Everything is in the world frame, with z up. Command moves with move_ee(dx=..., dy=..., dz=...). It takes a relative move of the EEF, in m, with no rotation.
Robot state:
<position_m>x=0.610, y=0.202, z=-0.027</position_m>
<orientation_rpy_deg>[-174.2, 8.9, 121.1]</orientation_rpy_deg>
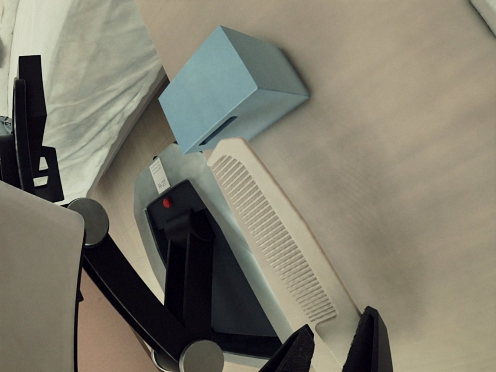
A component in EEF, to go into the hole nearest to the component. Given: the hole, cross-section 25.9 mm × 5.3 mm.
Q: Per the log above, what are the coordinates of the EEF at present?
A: x=0.610, y=0.202, z=-0.027
